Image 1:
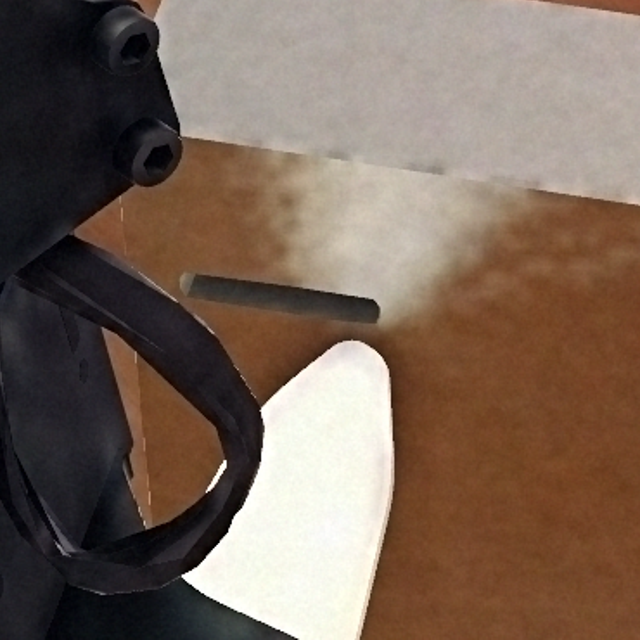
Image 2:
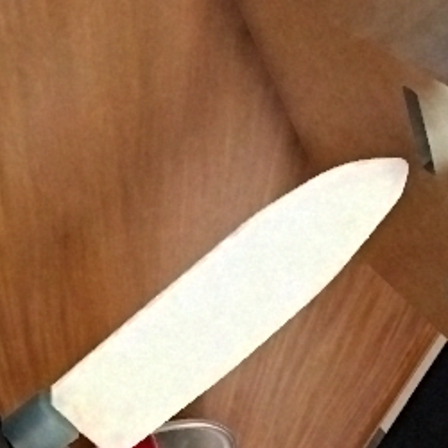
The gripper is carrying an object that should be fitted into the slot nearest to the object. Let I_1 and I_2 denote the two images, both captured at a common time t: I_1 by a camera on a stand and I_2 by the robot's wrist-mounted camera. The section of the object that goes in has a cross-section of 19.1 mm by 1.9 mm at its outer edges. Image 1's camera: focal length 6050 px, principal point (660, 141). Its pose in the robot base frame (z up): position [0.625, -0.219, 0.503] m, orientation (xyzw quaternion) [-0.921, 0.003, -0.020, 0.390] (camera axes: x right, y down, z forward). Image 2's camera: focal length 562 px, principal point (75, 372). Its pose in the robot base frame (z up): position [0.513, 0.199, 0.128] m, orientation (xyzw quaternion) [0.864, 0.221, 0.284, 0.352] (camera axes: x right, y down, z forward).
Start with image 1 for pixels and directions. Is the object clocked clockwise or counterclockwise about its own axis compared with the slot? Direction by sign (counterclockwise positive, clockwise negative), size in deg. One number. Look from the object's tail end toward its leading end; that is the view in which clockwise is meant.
+21.4
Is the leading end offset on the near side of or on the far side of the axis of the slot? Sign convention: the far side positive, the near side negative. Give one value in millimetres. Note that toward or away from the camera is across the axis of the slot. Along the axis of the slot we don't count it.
+0.4
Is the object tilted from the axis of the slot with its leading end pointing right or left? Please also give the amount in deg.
right, 0.5°
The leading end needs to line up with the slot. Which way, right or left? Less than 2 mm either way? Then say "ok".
left
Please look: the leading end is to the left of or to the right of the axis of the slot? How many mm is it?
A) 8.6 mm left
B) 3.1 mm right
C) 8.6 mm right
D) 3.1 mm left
C
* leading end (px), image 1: (353, 342)
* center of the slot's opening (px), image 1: (279, 298)
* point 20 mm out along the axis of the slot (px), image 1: (226, 437)
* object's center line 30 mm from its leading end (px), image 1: (273, 554)
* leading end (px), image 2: (406, 163)
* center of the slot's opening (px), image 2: (420, 133)
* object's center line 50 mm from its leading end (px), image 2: (187, 330)
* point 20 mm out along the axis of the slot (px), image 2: (316, 213)
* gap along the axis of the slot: 1.8 mm
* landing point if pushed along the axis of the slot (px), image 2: (416, 156)
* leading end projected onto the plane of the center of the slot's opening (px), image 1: (358, 330)
